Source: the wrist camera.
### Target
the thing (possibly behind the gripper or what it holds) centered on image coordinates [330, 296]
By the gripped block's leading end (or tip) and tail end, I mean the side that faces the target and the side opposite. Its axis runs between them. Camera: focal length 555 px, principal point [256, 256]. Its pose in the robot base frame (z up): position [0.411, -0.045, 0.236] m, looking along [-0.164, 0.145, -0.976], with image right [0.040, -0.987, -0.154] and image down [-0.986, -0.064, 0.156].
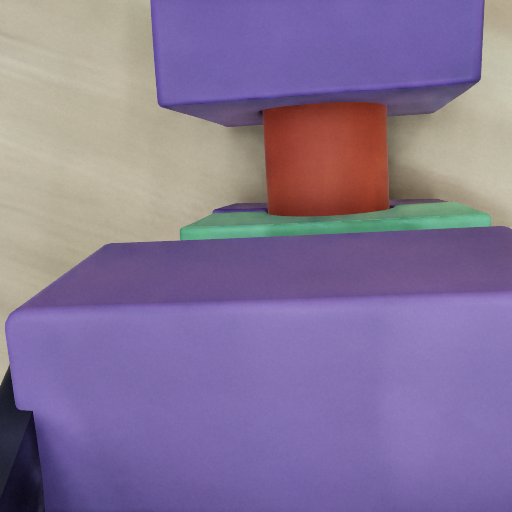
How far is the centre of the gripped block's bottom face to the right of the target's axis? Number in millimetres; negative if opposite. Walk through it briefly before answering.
Leading end at [302, 329], target at [330, 296]
Gap along the axis ≈ 29.2 mm
Pushed straight on, it lands at [311, 295]
Its miss has a component of 19.8 px to the left
Scale that way ≈ 4.11 px/mm
Offset = 19.8 / 4.11 = 4.8 mm
Final answer: -4.8
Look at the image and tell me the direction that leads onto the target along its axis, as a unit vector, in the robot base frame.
[0.00, 0.00, -1.00]
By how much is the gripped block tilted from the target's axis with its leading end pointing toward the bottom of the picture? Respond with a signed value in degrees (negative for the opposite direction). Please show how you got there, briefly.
Leading end at [302, 329]
30 mm back along its center line: [308, 409]
If it were straight, that would be at [287, 390]
The difference has a component of 18.9 px toward the bottom of the picture
At about 6.67 px/mm, that's 18.9 / 6.67 = 2.8 mm
Its tail end leans asin(2.8 / 30) = 5° that way, so its leading end points toward the top of the picture
Final answer: -5
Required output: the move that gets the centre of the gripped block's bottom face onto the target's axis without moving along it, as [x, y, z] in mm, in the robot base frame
[0.2, -4.8, 0.0]
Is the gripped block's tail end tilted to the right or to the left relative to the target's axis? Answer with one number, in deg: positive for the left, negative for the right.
-6
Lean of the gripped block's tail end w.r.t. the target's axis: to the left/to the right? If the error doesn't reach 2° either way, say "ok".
Right
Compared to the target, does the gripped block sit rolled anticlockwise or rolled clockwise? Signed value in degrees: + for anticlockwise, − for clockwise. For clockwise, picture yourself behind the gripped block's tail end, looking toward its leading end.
-1
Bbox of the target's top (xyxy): [177, 213, 492, 368]
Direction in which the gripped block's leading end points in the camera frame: [0.05, -0.25, 0.97]
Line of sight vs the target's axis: 13°
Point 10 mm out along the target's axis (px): [329, 306]
